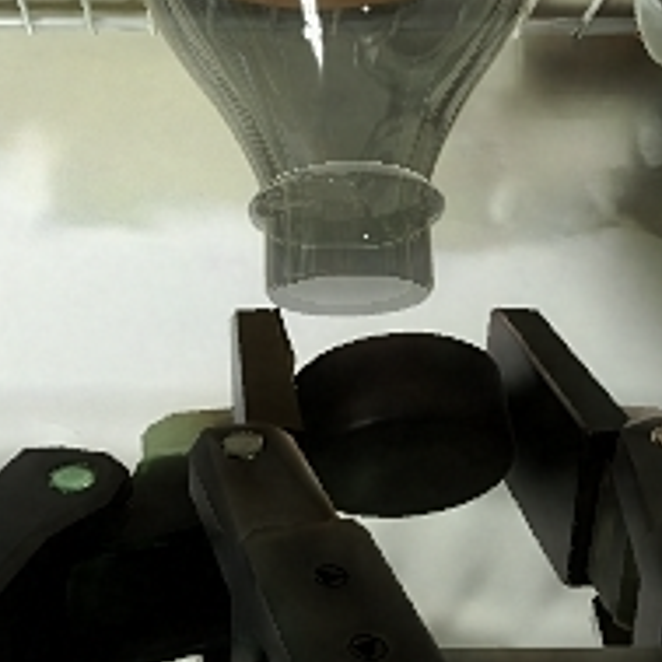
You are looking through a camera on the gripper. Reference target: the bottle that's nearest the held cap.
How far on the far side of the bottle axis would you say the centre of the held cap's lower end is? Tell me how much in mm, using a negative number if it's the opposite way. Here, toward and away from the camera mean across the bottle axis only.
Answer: -1

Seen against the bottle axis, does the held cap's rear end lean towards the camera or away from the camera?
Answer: Towards

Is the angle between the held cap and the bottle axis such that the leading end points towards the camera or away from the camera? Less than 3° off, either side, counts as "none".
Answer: Away

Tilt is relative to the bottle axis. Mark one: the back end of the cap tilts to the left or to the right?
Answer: right
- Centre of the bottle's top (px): [347, 298]
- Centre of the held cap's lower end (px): [392, 391]
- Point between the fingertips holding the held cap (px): [381, 368]
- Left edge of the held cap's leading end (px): [286, 400]
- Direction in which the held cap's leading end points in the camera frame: [-0.02, -0.77, 0.64]
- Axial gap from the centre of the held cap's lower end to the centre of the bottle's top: 14 mm
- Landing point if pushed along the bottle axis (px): [389, 295]
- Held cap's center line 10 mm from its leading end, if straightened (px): [395, 463]
